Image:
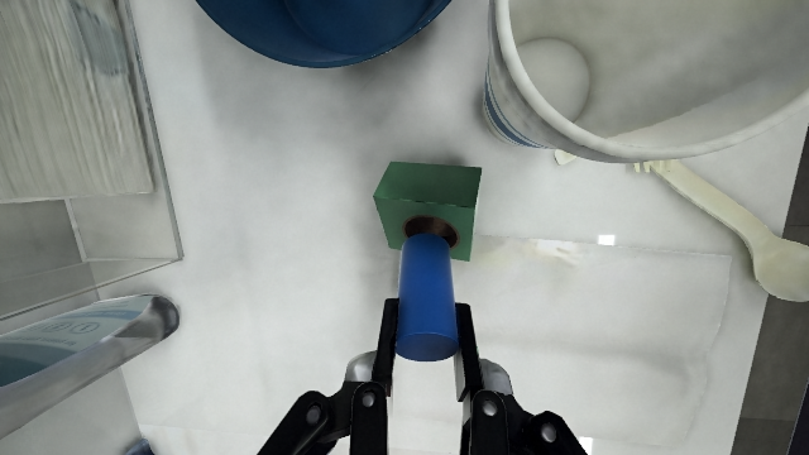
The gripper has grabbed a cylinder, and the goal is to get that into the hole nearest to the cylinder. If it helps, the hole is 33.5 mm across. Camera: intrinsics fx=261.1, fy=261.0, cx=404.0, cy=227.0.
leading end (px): x=425, y=250
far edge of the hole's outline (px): x=426, y=248
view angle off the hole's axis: 54°
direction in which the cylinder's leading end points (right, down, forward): [0.05, -0.66, 0.75]
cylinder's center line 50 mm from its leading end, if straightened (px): x=402, y=330
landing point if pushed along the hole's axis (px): x=429, y=237
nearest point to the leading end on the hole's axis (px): x=426, y=247
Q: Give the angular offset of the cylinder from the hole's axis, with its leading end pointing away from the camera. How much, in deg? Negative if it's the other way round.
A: +12
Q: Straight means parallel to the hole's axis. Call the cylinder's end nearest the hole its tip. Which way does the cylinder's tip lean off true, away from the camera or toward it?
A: Away
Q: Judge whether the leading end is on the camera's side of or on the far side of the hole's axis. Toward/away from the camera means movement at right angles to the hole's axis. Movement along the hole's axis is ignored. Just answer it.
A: far side
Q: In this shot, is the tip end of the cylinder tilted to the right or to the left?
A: It's tilted to the left.
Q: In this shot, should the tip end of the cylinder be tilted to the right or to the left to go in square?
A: It should be tilted to the right.
